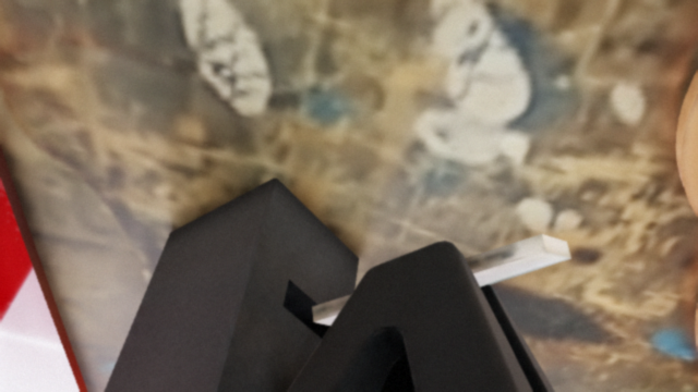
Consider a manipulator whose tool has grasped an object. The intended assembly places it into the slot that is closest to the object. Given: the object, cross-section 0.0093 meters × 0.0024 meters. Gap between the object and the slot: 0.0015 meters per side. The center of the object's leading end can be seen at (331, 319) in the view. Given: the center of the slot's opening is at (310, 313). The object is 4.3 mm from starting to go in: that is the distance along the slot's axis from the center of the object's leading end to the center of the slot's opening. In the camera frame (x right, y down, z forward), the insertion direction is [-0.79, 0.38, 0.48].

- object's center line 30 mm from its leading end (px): (506, 262)
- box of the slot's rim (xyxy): [282, 279, 335, 347]
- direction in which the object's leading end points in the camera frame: [-0.80, 0.34, 0.50]
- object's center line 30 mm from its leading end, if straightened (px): (504, 254)
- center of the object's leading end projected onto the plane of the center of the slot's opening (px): (310, 327)
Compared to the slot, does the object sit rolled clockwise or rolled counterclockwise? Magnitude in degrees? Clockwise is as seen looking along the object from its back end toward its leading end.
counterclockwise, 25°
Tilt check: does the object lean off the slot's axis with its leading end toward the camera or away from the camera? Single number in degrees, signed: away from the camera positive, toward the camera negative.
1
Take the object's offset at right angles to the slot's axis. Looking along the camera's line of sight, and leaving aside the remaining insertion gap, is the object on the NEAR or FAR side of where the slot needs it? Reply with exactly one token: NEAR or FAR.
NEAR
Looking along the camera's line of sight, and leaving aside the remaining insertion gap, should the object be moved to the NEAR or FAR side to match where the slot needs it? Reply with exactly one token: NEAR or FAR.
FAR
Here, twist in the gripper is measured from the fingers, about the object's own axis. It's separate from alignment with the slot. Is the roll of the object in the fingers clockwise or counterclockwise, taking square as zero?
counterclockwise
